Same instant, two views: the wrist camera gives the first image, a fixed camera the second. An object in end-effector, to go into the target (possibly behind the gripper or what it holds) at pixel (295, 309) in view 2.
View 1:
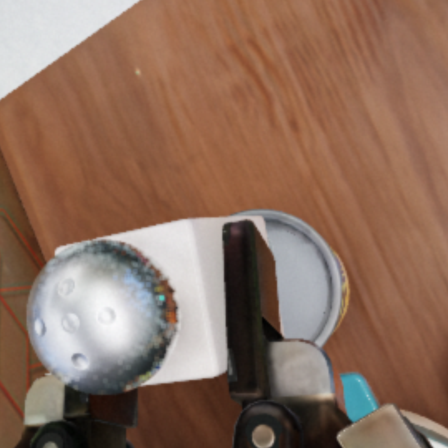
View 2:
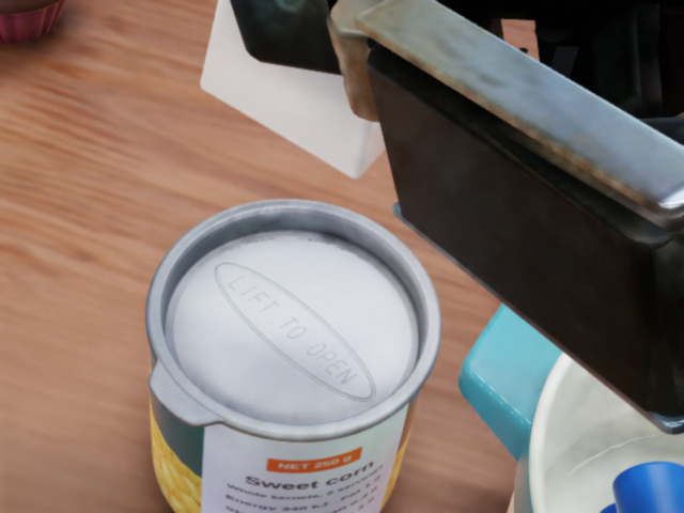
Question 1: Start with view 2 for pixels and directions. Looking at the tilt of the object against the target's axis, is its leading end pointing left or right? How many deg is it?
left, 4 degrees
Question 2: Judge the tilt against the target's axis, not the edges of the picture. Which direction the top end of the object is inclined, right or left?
It is inclined to the right.
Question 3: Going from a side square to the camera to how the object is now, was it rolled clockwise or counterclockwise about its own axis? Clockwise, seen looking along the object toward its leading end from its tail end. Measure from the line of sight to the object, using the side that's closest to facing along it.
clockwise
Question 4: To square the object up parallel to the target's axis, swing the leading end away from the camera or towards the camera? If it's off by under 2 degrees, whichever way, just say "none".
none
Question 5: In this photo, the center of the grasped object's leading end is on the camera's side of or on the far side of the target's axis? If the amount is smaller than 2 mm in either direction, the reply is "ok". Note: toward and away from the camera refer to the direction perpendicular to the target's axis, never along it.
far side
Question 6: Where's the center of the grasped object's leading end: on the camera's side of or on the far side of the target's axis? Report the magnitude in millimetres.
far side, 3.9 mm
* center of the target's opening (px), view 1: x=255, y=292
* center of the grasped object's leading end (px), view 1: x=214, y=289
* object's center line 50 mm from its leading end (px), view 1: x=144, y=306
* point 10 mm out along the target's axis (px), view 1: x=249, y=293
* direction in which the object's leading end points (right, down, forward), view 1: [0.32, -0.09, 0.94]
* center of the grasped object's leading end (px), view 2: x=328, y=84
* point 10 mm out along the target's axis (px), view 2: x=298, y=282
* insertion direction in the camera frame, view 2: [-0.10, 0.63, 0.77]
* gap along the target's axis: 65.7 mm
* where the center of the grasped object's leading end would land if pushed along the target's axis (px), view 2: x=301, y=296
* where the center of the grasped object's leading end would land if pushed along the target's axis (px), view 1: x=264, y=289
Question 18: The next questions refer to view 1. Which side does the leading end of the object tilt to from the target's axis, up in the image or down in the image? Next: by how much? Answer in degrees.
up, 3 degrees
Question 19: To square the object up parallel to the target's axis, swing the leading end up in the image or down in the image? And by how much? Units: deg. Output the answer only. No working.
down, 3 degrees
